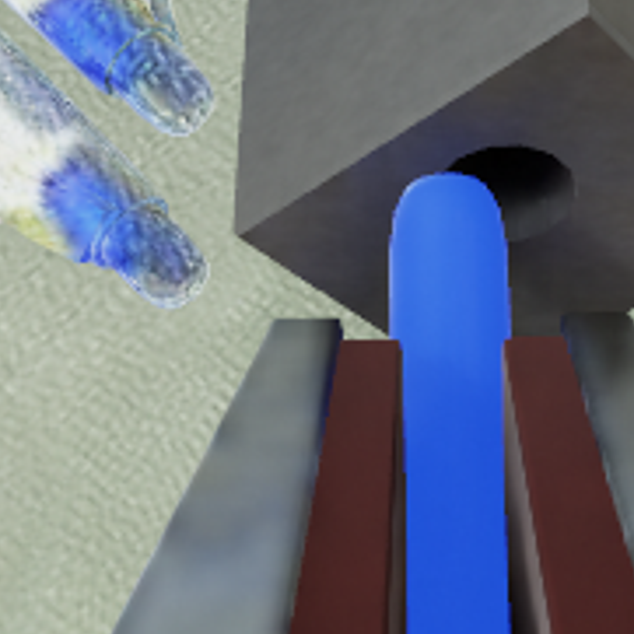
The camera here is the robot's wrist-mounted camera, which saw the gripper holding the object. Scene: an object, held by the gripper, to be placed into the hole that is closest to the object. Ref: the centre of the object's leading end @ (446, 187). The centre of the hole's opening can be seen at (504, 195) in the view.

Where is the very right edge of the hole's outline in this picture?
(576, 191)

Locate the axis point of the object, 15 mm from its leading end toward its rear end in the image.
(452, 435)

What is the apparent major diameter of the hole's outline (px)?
142

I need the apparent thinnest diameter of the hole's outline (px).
96

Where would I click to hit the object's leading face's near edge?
(443, 160)

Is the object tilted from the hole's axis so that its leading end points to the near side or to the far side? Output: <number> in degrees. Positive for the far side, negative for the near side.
-12.3

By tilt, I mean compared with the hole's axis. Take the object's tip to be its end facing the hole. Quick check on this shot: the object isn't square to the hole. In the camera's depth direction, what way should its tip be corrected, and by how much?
Away from the camera, 12.3°

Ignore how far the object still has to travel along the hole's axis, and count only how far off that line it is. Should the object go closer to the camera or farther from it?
Farther

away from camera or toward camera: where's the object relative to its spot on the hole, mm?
toward camera, 3.6 mm

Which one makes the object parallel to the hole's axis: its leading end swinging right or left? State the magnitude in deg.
1.4 degrees left

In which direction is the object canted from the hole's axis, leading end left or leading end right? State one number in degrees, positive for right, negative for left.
1.4
